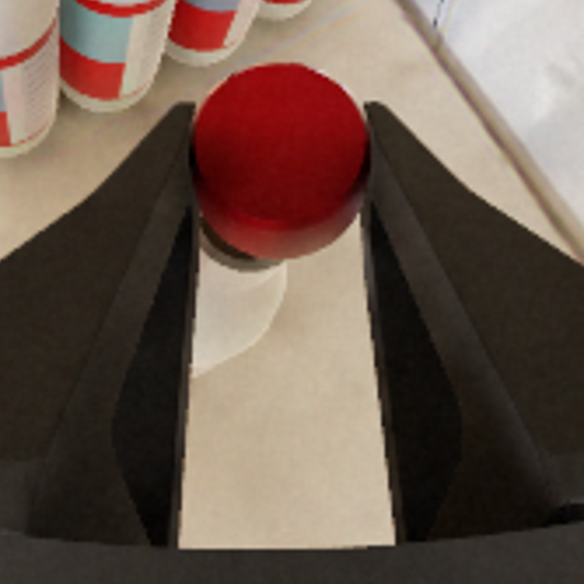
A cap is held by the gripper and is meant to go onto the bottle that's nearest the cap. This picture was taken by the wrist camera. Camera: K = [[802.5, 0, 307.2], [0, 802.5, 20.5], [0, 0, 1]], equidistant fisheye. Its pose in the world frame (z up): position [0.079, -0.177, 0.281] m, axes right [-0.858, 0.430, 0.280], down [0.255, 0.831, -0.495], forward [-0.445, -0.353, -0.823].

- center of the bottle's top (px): (246, 212)
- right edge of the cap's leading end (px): (366, 177)
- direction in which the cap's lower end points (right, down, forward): [-0.03, 0.52, 0.85]
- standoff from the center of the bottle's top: 23.5 mm
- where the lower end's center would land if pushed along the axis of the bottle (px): (246, 221)
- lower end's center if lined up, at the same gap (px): (281, 167)

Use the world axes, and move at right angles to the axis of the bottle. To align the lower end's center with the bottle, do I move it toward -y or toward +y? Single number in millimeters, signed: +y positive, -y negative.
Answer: -1.3

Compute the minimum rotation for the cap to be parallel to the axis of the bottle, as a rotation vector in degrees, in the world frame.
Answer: [-7, -13, 0]

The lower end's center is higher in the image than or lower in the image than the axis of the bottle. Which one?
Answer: lower

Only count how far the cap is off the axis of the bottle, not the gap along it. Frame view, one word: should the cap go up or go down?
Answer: up

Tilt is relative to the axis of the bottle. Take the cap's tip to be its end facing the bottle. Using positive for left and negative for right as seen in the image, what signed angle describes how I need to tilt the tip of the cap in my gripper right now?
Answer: 15°

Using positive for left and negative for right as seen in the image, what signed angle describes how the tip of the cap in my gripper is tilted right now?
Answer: -15°

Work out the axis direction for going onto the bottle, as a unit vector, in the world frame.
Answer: [0.00, 0.00, -1.00]
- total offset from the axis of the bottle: 1.5 mm
